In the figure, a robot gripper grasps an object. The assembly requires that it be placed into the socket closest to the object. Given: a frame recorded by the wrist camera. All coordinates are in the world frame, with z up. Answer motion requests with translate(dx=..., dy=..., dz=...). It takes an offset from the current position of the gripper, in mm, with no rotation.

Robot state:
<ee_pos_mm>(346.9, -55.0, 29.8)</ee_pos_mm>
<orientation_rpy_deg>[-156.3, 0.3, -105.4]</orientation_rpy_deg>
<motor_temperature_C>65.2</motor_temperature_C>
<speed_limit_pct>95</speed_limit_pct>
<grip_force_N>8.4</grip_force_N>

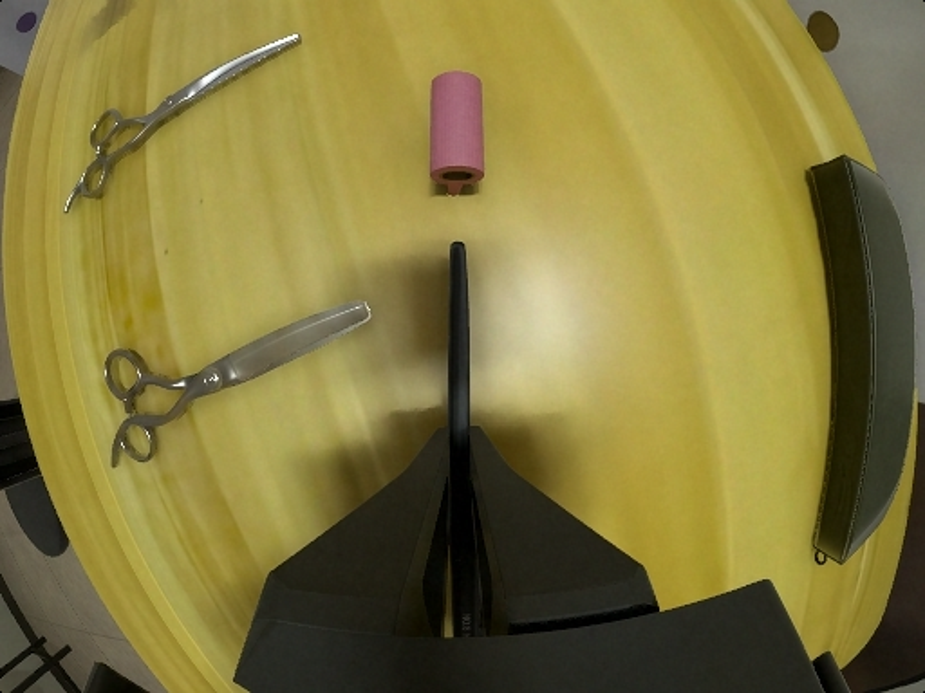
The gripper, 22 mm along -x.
translate(dx=-22.0, dy=0.0, dz=0.0)
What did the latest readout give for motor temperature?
65.2 C
